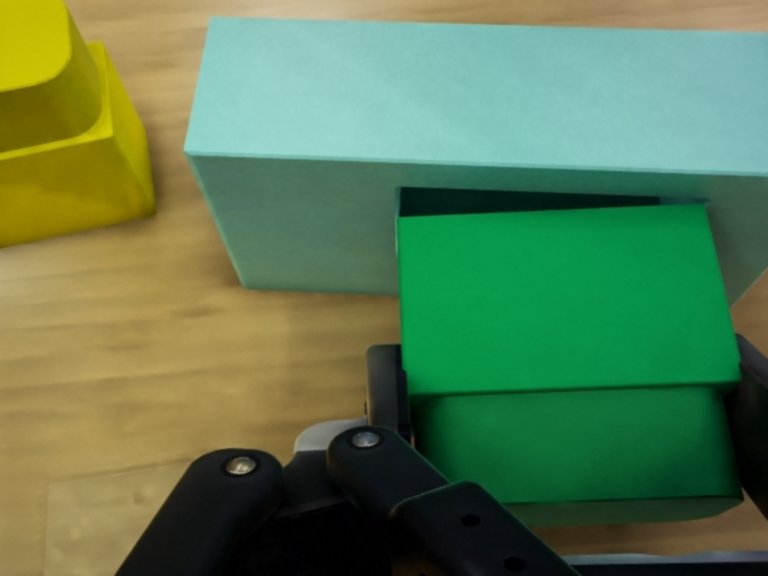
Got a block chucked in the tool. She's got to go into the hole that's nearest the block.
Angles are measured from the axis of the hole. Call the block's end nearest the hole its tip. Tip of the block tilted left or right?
Left
